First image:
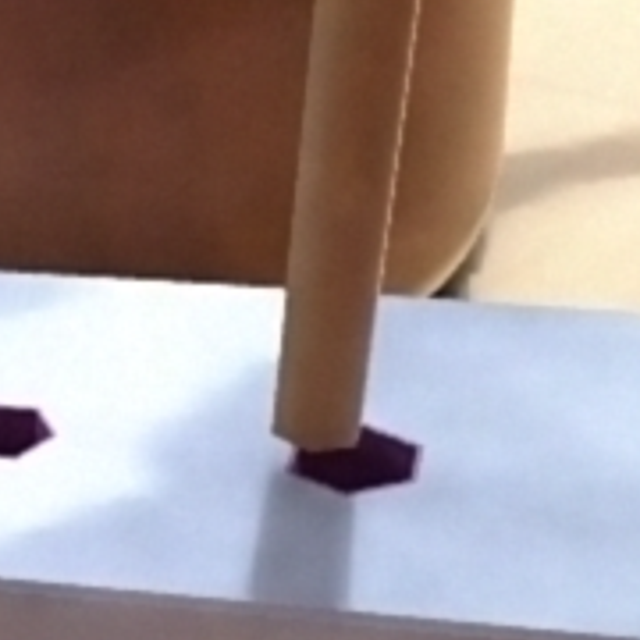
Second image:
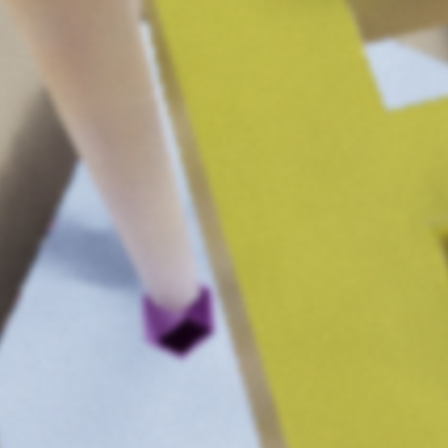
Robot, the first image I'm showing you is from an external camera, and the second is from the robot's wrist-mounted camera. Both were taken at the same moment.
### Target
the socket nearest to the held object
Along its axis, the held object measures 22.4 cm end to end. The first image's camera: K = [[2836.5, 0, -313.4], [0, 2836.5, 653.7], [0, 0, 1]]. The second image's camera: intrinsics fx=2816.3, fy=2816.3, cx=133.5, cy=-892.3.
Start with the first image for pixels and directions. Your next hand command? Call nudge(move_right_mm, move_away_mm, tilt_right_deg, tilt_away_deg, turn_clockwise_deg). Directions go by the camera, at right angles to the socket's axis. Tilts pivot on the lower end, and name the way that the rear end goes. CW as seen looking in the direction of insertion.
nudge(1.9, 0.9, -4, -2, 0)
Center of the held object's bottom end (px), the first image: (316, 428)
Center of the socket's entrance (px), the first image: (354, 459)
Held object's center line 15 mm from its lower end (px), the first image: (349, 148)
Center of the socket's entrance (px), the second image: (178, 314)
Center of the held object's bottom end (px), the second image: (174, 284)
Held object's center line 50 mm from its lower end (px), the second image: (145, 201)
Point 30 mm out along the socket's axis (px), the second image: (160, 241)
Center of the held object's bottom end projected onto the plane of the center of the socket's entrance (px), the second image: (175, 289)
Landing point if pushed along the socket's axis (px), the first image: (315, 467)
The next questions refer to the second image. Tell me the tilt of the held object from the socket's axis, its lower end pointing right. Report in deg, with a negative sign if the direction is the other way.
0
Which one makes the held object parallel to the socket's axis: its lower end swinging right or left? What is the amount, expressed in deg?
0 degrees
